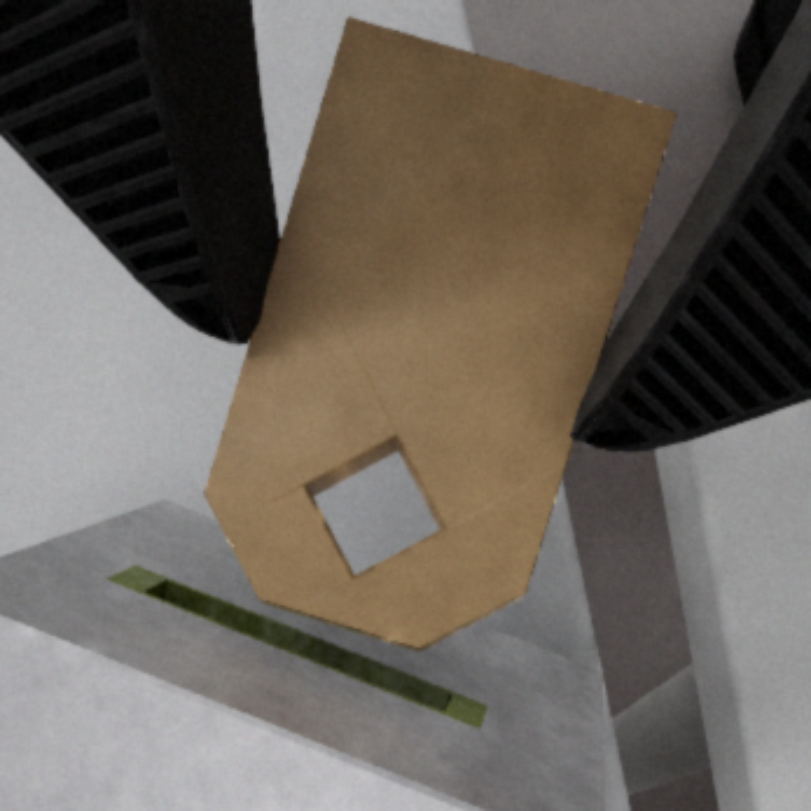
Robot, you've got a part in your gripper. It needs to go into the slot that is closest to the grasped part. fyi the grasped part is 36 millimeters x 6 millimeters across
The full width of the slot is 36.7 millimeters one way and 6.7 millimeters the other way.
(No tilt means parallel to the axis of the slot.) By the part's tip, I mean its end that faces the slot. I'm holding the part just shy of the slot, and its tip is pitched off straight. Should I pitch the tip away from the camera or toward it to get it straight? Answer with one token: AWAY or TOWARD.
AWAY

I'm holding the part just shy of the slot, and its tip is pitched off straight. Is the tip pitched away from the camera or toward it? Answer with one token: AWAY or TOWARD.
TOWARD

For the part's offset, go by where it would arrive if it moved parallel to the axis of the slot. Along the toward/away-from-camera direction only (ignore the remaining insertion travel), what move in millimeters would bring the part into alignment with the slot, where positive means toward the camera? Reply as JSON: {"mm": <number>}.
{"mm": -5.1}

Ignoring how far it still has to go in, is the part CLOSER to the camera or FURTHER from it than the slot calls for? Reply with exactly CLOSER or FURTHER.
CLOSER

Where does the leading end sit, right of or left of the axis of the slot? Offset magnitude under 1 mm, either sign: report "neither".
Right

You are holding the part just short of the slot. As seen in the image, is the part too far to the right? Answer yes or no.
Yes

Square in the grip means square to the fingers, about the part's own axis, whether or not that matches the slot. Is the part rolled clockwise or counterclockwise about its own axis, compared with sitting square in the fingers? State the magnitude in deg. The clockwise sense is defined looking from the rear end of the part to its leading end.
Counterclockwise, 1.4°
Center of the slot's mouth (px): (301, 643)
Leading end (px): (341, 626)
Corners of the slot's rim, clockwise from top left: (143, 591), (166, 579), (452, 693), (444, 712)
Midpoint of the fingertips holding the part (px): (421, 367)
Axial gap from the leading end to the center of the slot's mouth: 5.2 mm
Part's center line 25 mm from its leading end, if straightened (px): (418, 400)
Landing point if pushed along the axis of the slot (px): (327, 669)
